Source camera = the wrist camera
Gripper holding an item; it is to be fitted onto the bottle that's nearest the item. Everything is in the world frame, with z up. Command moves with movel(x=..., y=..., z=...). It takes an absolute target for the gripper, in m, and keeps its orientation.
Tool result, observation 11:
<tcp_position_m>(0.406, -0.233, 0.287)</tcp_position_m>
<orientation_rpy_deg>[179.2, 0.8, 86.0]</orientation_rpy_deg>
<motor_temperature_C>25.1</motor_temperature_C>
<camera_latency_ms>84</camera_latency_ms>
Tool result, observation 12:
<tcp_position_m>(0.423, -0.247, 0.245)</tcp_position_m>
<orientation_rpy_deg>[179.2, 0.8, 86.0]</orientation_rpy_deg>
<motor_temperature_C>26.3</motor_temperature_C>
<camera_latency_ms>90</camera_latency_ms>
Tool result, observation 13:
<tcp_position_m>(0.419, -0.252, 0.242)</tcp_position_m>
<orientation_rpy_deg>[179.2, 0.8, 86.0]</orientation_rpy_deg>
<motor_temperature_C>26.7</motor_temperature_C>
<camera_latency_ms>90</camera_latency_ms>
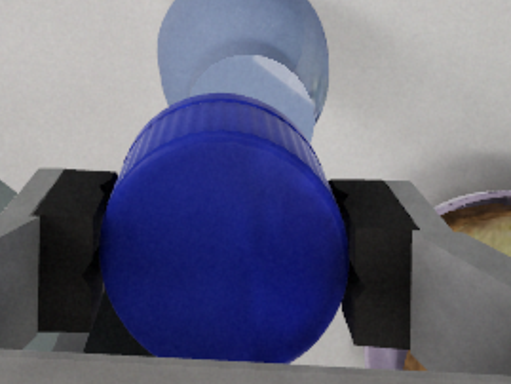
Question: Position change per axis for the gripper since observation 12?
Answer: (-0.004, -0.005, -0.003)
